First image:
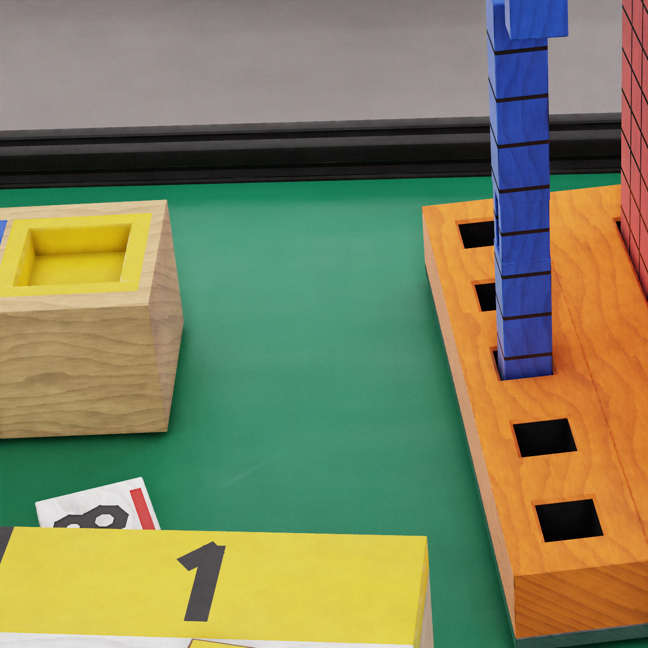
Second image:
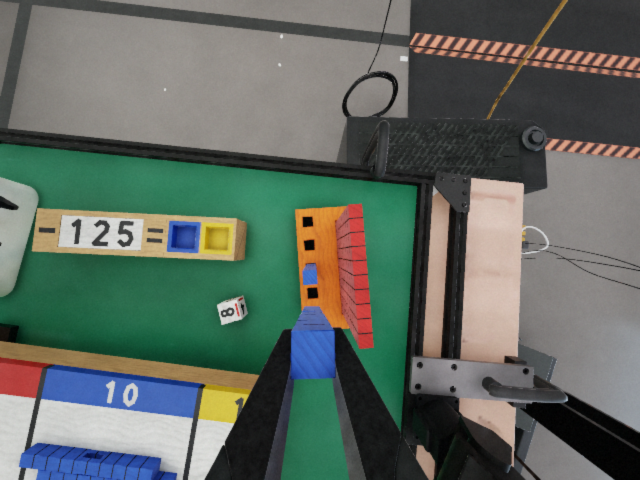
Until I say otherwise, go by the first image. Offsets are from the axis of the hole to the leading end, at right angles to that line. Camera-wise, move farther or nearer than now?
Nearer
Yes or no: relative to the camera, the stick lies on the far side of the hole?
Yes
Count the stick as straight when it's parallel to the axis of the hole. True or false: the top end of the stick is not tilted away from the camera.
False
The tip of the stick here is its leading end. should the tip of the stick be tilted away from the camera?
yes
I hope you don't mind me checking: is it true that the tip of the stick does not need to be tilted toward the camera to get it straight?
Yes
